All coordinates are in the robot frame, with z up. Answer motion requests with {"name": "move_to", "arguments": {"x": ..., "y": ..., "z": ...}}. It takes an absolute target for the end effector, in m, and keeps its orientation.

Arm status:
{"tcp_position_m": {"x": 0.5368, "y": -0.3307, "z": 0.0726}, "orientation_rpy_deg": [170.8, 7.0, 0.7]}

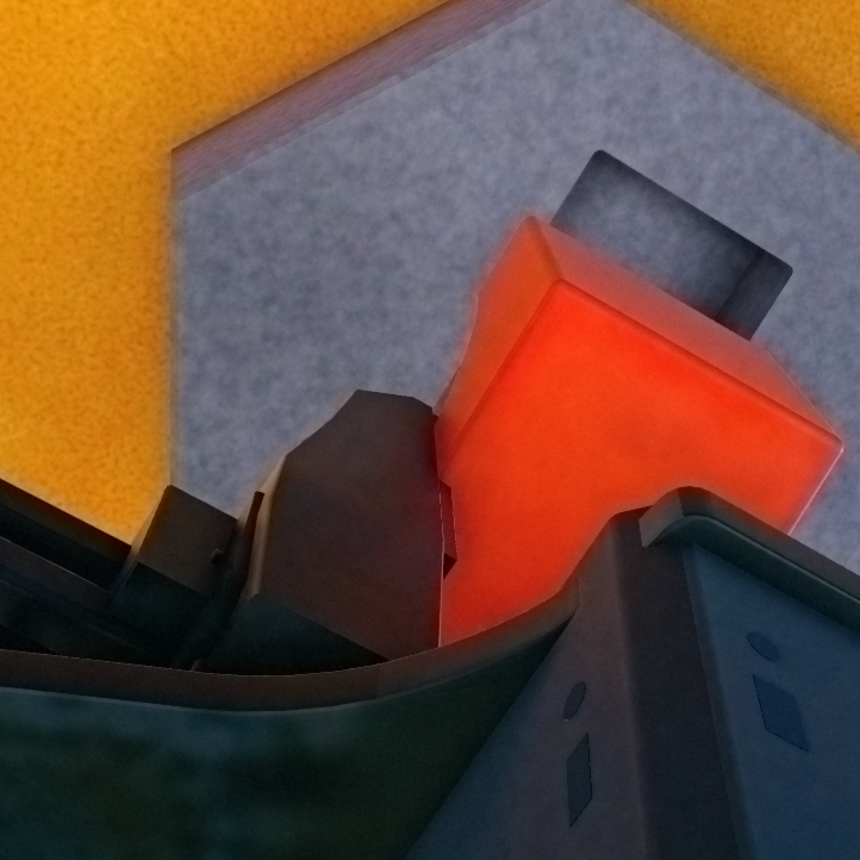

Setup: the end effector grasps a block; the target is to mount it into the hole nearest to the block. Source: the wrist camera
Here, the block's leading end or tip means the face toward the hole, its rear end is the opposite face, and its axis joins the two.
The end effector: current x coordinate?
0.5368 m

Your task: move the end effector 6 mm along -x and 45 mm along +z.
{"name": "move_to", "arguments": {"x": 0.5308, "y": -0.3307, "z": 0.1176}}
